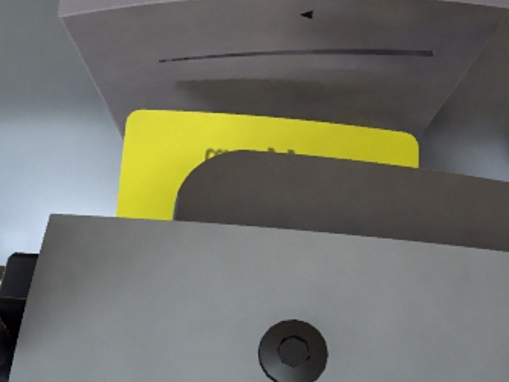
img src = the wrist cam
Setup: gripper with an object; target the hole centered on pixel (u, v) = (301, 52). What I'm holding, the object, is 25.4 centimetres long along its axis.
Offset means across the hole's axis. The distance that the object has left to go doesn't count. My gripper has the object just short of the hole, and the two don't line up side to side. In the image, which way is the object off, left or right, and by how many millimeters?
Left, 9.0 mm

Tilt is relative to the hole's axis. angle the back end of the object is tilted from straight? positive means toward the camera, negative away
-9°

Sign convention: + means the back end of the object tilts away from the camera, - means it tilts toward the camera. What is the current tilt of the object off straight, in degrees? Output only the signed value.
+9

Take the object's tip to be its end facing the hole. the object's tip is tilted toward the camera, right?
yes

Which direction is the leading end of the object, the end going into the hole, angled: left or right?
right

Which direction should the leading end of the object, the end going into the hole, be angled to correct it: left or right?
left

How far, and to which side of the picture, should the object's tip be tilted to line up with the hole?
10° to the left
